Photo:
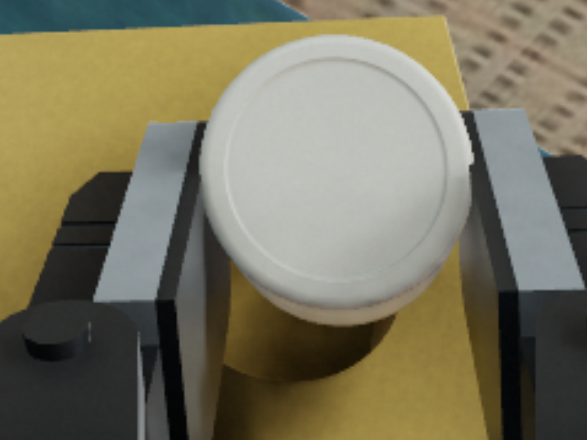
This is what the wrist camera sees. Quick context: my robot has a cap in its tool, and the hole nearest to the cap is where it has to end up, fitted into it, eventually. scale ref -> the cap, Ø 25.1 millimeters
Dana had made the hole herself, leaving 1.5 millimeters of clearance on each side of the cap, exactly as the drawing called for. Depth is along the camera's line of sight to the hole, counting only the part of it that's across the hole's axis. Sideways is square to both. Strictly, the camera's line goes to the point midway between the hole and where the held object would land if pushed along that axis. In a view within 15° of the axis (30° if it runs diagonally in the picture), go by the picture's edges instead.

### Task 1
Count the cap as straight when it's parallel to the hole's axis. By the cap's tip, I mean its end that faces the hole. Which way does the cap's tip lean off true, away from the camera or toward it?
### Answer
Away
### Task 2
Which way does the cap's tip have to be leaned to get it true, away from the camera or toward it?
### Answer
Toward
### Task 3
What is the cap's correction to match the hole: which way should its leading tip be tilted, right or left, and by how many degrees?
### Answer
Left, 4 degrees
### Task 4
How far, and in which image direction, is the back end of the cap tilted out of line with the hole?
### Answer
4° to the left
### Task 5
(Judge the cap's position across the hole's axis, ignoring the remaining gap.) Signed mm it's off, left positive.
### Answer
-3.3 mm
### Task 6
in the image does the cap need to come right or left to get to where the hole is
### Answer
left
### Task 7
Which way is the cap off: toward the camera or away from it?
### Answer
Away from the camera, 3.9 mm.
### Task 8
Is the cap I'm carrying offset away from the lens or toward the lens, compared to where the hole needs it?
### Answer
It's offset away from the lens.
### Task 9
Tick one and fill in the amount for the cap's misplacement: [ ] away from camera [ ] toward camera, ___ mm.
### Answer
Away from camera, 3.9 mm
